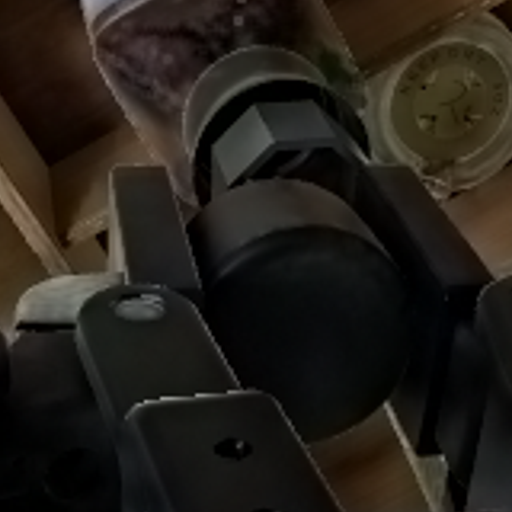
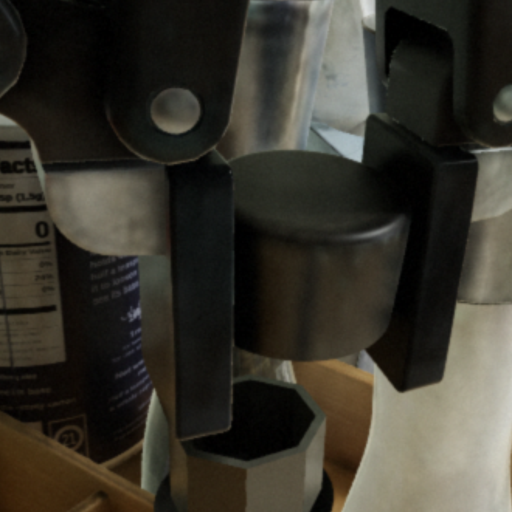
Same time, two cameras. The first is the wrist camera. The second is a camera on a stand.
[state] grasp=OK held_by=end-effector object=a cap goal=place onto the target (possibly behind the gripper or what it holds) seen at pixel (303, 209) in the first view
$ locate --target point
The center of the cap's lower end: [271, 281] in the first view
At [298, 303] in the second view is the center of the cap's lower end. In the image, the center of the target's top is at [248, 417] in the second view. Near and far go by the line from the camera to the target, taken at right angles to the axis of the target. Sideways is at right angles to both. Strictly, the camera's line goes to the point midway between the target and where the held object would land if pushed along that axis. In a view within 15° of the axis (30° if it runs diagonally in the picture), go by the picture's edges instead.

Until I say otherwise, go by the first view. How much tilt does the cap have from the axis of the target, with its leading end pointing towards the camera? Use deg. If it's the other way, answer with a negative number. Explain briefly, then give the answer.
If it were straight, the cap would be seen about 31° from end-on
It's seen about 26° from end-on
Its rear end leans 31 - 26 = 5° towards the camera, so its leading end points away from the camera
Answer: -5

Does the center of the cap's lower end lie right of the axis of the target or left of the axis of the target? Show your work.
Leading end at [271, 281], target at [303, 209]
Gap along the axis ≈ 16.6 mm
Pushed straight on, it lands at [247, 223]
Its miss has a component of 56.2 px left
Scale that way ≈ 7.43 px/mm
Offset = 56.2 / 7.43 = 7.6 mm
Answer: Left
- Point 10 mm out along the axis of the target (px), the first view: [320, 243]
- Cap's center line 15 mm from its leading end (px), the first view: [296, 332]
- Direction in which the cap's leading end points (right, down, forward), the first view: [-0.03, -0.24, 0.97]
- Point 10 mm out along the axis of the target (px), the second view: [249, 359]
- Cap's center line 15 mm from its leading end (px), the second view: [307, 210]
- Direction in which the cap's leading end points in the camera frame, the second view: [-0.17, 0.86, 0.48]
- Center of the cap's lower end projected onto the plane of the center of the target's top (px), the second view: [294, 399]

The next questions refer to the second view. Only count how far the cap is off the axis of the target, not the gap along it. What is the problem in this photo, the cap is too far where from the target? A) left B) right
B
